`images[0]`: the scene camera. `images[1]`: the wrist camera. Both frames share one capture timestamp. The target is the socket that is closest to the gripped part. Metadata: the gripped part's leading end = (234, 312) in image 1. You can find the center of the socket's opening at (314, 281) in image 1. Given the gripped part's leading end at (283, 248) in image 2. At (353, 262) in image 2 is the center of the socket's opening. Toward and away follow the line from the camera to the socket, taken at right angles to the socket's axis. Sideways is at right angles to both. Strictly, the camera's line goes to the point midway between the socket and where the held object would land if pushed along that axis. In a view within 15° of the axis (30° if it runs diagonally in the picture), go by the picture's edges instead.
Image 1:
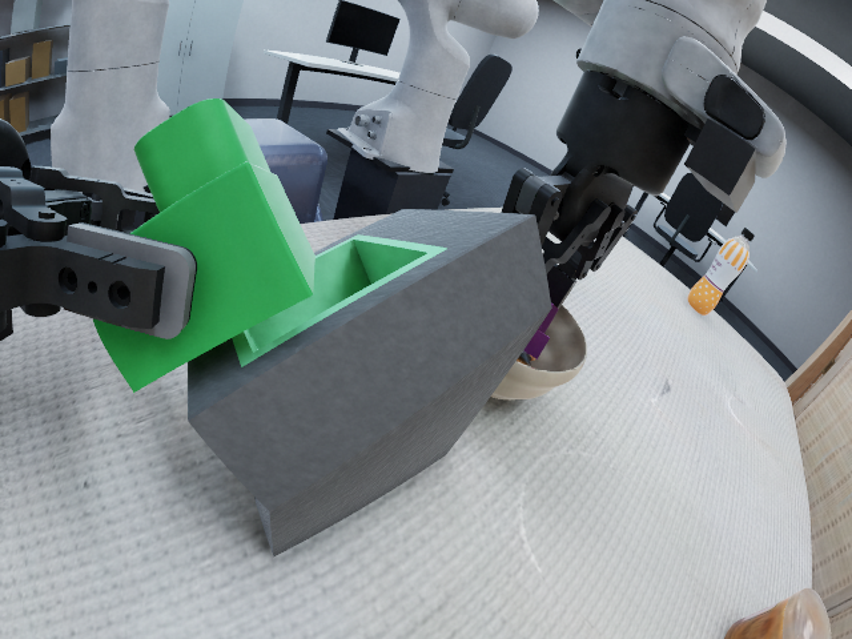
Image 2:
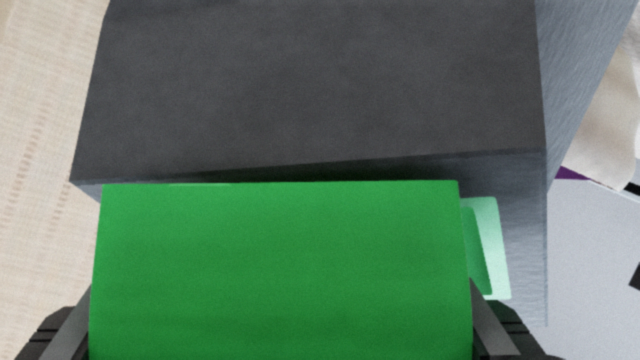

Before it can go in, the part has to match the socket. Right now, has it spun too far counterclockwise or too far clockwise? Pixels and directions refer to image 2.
clockwise
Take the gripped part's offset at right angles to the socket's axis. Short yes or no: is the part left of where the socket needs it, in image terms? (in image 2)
Yes
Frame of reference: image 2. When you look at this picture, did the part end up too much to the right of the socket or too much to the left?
left
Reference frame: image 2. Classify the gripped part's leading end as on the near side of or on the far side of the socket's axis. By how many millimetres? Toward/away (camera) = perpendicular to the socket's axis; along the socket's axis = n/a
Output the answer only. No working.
Near side, 28.4 mm
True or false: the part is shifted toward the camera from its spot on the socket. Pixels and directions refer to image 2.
True
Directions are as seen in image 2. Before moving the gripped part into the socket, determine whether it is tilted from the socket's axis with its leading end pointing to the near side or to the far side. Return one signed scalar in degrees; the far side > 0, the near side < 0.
2.5
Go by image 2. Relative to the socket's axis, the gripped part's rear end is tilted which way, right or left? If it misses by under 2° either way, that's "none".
Right
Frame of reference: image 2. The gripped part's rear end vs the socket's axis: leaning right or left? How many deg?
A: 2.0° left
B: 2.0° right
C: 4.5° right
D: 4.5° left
C
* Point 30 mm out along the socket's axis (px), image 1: (282, 208)
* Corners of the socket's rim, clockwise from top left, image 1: (232, 304), (353, 239), (429, 252), (253, 353)
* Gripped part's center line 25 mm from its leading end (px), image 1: (199, 247)
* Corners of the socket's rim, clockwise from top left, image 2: (180, 222), (473, 206), (494, 294), (273, 300)
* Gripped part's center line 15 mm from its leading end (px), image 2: (283, 316)
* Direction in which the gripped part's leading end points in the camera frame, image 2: [-0.03, -0.89, 0.45]
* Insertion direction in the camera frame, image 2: [0.05, -0.91, 0.41]
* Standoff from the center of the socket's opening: 7.0 mm
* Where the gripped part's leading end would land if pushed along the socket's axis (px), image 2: (285, 217)
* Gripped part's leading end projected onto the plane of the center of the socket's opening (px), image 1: (243, 329)
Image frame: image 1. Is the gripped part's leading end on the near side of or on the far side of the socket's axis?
Near side
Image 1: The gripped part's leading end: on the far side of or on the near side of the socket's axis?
Near side
